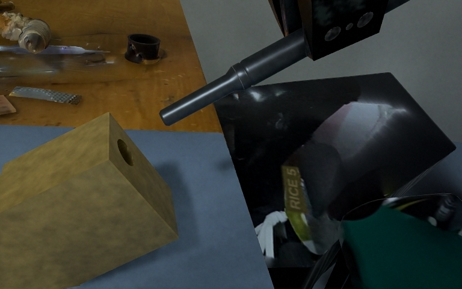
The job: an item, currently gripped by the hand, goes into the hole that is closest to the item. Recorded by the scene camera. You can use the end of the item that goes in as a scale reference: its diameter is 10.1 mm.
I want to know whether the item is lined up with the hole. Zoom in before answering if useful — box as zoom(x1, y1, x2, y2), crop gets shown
zoom(60, 20, 270, 230)
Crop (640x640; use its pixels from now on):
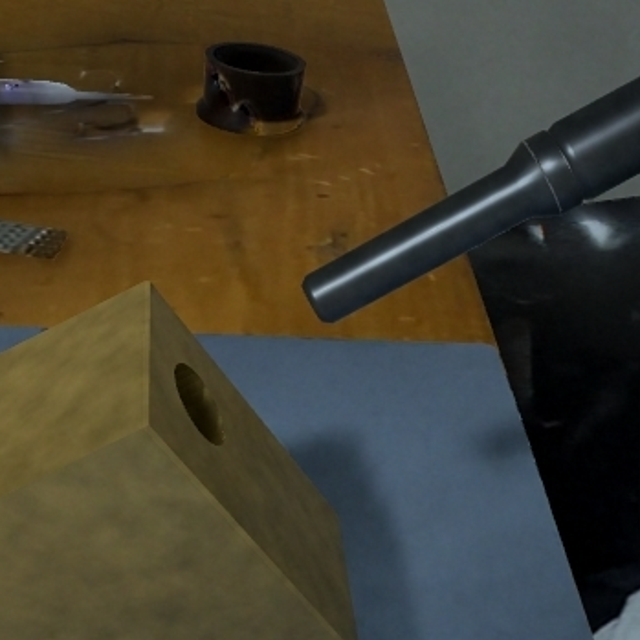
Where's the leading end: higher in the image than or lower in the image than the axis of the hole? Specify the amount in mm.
Higher, 5 mm
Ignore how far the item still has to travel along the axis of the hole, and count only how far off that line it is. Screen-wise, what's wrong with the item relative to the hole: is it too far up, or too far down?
It's too far up on the screen.
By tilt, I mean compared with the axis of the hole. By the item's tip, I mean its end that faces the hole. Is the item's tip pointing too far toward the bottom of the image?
Yes
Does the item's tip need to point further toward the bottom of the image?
No
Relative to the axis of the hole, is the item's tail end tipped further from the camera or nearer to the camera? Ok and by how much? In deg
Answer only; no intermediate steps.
Further, 6°
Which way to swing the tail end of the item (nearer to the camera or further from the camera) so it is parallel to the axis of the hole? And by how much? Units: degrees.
Nearer, 6°
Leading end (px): (312, 303)
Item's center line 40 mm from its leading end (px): (605, 143)
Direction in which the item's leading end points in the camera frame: [-0.88, 0.48, -0.02]
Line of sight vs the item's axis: 84°
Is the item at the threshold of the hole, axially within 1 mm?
No
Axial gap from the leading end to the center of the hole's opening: 17 mm
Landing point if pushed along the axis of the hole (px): (185, 365)
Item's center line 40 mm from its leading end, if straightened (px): (615, 153)
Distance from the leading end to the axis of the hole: 5 mm
